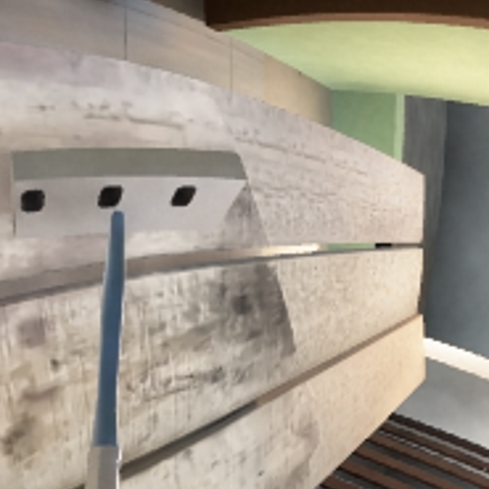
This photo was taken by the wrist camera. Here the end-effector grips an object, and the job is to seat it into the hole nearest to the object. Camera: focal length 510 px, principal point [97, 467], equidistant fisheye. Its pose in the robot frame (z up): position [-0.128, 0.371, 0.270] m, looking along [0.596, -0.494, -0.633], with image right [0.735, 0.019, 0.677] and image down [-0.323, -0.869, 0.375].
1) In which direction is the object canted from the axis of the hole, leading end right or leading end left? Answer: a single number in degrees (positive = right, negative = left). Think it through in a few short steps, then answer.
Leading end at [117, 211]
50 mm back along its center line: [111, 316]
If it were straight, that would be at [139, 314]
The difference has a component of 27.0 px left
At about 2.56 px/mm, that's 27.0 / 2.56 = 10.5 mm
Its rear end leans asin(10.5 / 50) = 12° that way, so its leading end points right
Answer: +12

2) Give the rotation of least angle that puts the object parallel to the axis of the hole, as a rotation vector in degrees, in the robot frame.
[-7, 7, 7]

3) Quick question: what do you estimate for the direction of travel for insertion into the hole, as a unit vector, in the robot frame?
[0.27, 0.80, -0.54]

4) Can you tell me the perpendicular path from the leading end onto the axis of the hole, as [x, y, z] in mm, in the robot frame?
[-1.4, -0.4, -1.3]
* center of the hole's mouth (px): [110, 197]
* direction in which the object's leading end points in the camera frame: [0.06, -0.99, 0.10]
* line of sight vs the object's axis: 56°
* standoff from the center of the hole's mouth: 8.3 mm
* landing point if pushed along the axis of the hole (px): [114, 196]
